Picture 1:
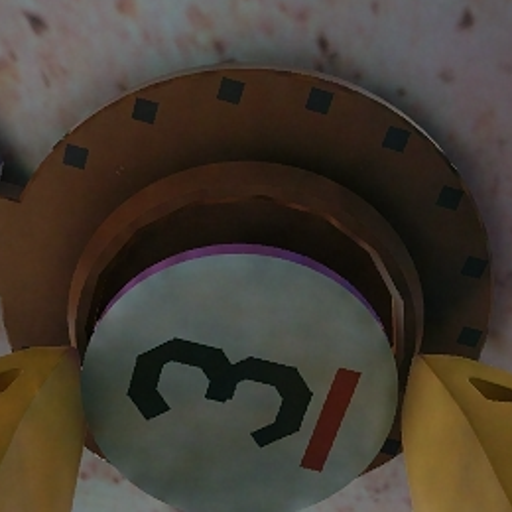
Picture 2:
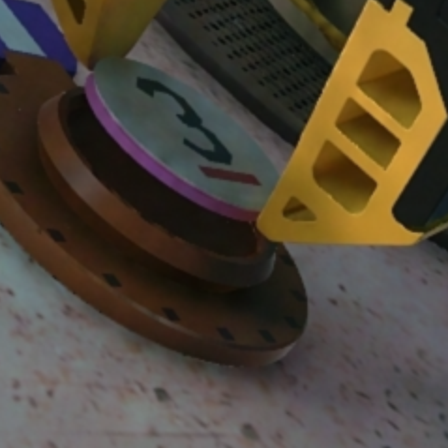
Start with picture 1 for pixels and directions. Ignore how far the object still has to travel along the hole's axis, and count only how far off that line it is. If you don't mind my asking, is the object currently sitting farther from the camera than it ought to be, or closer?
farther
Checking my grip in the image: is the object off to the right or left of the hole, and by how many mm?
Left, 0.8 mm
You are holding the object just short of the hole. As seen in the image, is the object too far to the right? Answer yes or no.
No
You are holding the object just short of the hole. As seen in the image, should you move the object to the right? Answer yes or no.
Yes
